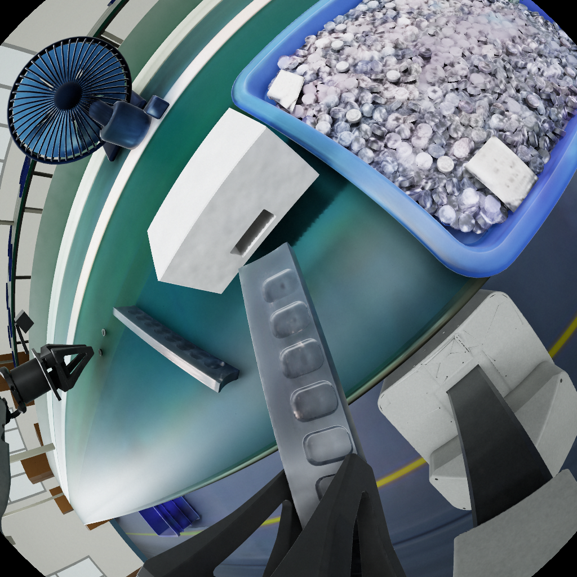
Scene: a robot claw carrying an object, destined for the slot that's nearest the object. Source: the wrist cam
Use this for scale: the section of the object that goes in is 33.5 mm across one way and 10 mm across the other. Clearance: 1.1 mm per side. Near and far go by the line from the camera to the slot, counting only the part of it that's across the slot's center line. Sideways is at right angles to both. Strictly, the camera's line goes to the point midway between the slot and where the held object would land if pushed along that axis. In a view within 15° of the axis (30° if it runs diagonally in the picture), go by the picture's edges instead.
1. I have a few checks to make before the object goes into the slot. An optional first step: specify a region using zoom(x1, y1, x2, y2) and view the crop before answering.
zoom(150, 160, 460, 470)
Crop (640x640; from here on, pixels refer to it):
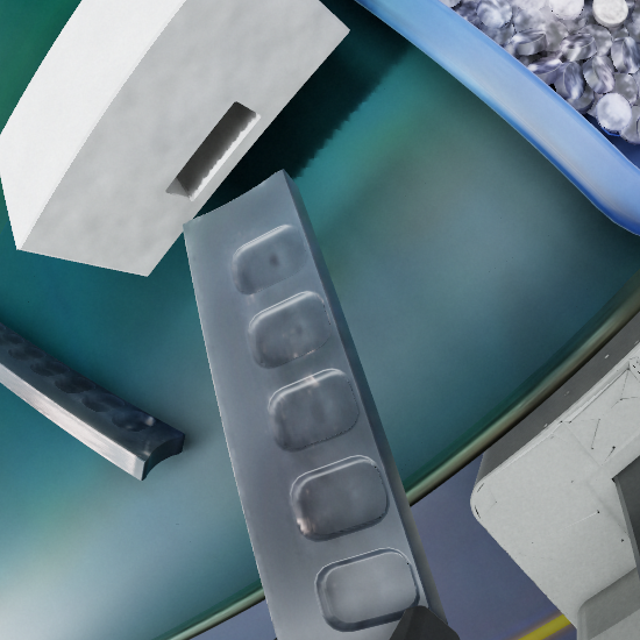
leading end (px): [239, 204]
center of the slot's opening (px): [212, 153]
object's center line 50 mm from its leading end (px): [283, 366]
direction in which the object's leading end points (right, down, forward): [-0.25, -0.81, 0.53]
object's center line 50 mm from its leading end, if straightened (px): [335, 341]
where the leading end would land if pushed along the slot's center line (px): [209, 161]
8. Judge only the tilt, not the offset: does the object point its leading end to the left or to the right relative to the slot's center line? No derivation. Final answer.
right
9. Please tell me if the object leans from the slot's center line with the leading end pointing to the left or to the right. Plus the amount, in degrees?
right, 15 deg
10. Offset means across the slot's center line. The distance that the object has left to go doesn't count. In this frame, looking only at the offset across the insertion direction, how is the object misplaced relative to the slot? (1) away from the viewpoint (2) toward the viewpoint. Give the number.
1
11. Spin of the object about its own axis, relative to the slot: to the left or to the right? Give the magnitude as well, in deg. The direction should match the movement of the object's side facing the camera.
right, 15 deg
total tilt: 15 deg
